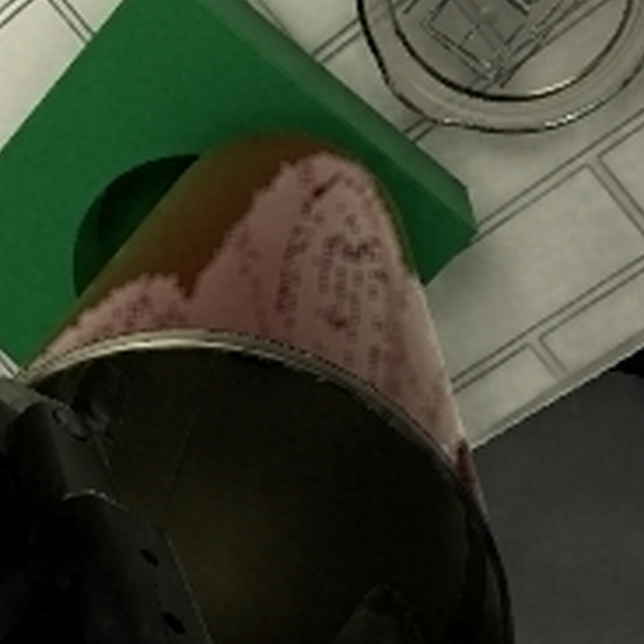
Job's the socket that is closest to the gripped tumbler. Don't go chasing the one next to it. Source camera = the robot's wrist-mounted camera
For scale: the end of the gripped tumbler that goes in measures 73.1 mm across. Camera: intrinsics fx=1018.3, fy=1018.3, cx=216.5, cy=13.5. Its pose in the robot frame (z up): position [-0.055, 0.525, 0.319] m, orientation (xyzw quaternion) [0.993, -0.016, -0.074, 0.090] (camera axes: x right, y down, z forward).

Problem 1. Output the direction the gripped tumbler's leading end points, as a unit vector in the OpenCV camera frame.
[0.14, -0.15, 0.98]

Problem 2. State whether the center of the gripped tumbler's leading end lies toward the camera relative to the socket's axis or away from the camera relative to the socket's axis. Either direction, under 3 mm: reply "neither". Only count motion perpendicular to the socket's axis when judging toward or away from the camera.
Toward

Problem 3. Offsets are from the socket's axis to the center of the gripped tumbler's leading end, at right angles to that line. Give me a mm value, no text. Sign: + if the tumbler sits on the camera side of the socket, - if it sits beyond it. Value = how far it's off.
19.6

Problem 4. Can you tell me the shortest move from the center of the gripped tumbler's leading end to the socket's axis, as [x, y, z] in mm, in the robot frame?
[-26.3, -12.2, 0.0]

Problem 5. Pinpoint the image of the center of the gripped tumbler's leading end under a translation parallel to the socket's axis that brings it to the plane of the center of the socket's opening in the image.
(283, 238)

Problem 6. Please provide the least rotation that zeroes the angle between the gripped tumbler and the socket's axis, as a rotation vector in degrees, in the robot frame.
[2, 0, 0]

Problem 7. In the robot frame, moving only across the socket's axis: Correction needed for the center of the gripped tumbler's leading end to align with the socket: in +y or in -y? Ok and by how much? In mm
-y, 12.2 mm

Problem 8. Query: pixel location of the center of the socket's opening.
(195, 276)

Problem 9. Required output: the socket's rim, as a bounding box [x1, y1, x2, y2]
[73, 155, 321, 393]

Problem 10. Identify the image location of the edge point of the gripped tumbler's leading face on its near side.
(316, 135)

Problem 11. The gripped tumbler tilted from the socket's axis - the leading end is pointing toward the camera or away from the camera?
Away

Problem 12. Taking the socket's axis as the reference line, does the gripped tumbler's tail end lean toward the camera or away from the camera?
Toward

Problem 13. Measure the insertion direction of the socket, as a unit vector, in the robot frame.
[0.00, 0.00, -1.00]

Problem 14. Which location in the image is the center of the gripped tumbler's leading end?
(281, 250)

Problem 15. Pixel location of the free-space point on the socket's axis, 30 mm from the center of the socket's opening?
(176, 325)

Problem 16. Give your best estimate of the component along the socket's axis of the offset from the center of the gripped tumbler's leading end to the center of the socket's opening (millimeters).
8.2 mm

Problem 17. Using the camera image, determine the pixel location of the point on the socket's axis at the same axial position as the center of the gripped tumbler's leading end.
(190, 289)
